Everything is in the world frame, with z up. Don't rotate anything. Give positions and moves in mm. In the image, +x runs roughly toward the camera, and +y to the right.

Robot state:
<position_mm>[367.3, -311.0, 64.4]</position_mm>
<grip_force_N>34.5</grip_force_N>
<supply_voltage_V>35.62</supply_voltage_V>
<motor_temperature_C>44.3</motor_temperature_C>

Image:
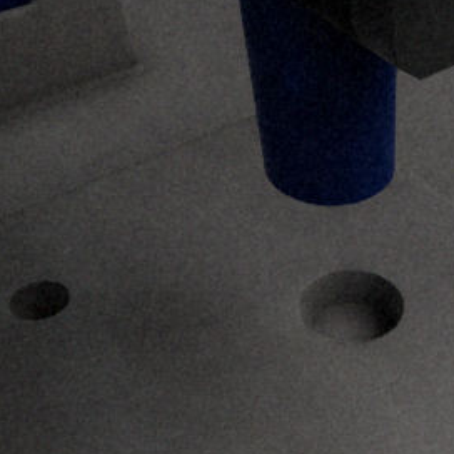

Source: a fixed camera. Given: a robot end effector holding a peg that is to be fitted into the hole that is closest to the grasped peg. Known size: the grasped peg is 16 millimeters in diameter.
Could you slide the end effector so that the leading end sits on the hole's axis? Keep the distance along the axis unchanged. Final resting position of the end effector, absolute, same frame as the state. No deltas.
[358.9, -309.5, 64.4]
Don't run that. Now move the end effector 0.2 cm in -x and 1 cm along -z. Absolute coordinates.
[365.3, -311.0, 54.4]
